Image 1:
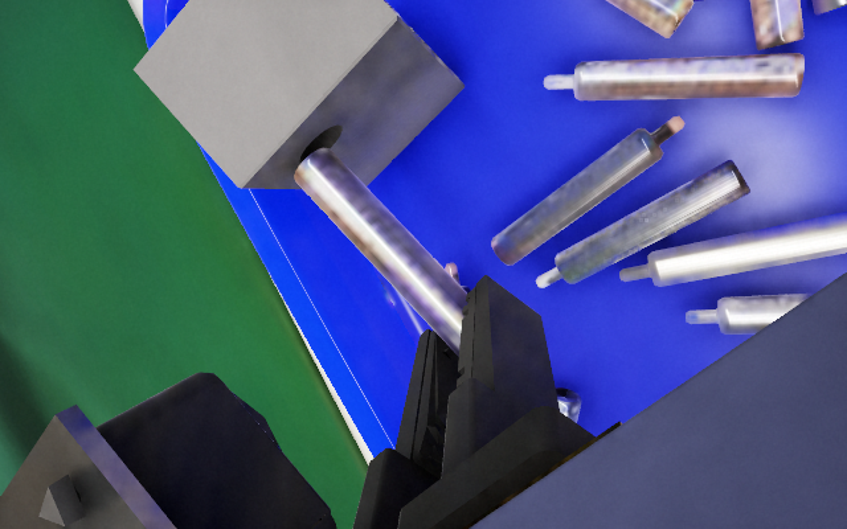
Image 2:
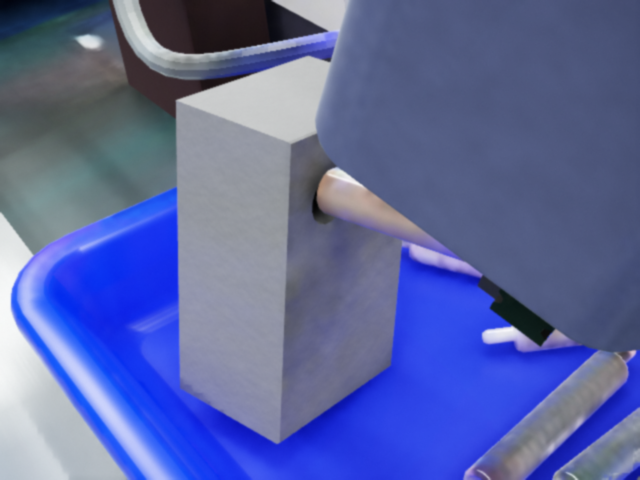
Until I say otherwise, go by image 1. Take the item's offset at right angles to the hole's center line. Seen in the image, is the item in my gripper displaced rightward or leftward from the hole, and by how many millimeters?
Leftward, 4.5 mm

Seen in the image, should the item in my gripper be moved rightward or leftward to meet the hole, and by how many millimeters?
Rightward, 4.5 mm

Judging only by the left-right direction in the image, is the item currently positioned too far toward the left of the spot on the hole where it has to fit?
Yes

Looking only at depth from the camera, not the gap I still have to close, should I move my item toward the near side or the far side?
Toward the far side.

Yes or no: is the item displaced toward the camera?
Yes

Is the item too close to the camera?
Yes.

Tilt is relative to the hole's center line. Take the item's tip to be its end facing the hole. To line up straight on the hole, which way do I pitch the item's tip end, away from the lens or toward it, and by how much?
Toward the lens, 2°

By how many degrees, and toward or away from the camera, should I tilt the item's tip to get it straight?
2 degrees, toward the camera.
